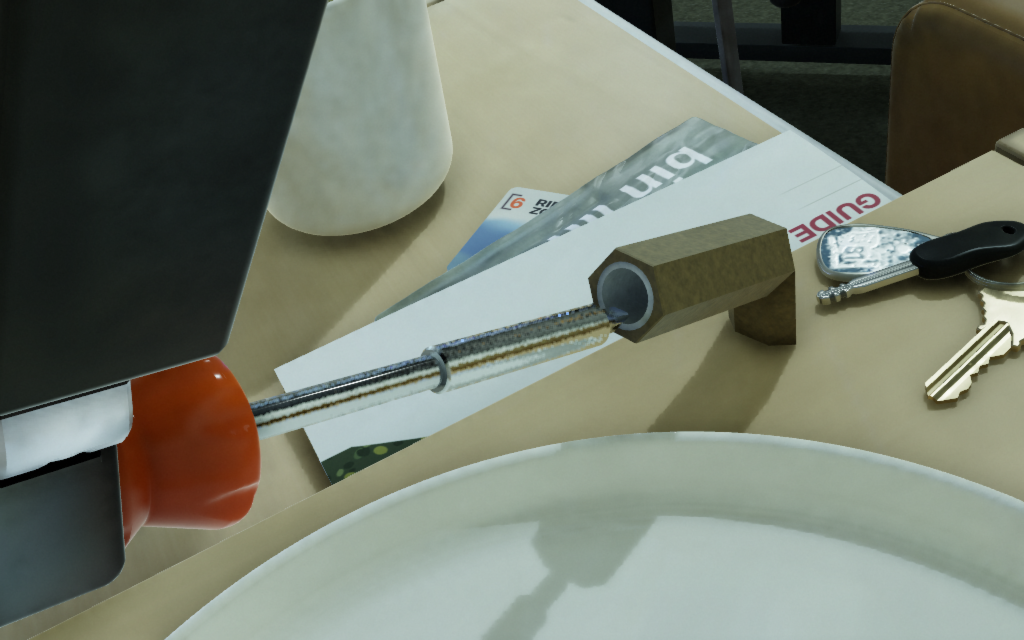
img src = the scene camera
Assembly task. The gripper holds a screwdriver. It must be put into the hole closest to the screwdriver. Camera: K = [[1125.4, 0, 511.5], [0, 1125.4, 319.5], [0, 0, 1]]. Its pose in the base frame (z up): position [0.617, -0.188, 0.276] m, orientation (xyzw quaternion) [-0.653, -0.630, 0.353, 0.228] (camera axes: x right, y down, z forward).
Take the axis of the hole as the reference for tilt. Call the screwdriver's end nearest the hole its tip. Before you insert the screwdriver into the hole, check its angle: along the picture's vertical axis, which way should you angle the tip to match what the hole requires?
Up
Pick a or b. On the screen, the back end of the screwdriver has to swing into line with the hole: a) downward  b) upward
a
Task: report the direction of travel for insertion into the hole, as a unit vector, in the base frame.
[-0.70, 0.57, -0.43]
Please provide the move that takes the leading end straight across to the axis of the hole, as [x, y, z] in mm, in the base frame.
[-2.5, -0.4, 3.6]
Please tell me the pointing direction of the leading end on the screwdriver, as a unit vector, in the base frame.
[-0.66, 0.63, -0.42]
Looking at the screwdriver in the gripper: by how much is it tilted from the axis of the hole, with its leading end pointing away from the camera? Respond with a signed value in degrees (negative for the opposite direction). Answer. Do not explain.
-3
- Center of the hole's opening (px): (624, 296)
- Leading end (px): (627, 315)
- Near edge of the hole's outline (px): (646, 289)
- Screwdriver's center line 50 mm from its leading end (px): (463, 362)
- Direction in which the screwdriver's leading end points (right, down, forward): [0.72, -0.19, 0.67]
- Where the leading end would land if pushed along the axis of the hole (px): (628, 315)
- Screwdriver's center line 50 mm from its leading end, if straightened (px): (474, 365)
